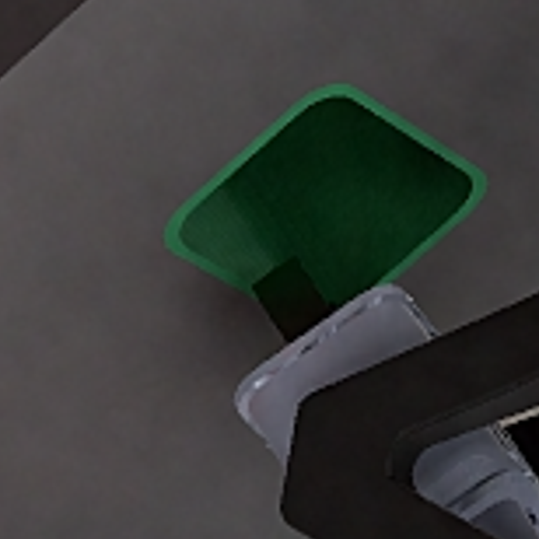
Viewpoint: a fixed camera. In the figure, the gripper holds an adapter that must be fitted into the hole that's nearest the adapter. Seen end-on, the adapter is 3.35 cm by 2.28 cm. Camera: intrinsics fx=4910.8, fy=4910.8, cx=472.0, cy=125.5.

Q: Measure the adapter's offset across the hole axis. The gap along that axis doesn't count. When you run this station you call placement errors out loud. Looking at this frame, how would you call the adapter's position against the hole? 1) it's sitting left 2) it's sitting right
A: 1
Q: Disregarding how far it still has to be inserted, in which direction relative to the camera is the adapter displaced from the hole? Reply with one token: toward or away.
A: away
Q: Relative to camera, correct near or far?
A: Near
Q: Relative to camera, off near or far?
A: Far
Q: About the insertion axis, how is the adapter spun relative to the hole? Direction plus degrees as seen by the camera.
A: CW 11°
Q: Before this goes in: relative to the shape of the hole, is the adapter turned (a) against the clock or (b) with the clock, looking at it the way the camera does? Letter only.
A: b
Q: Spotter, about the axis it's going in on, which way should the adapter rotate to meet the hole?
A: Counterclockwise
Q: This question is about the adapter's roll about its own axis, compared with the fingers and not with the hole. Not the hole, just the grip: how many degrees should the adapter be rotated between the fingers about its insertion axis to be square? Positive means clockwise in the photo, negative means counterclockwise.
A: -12°
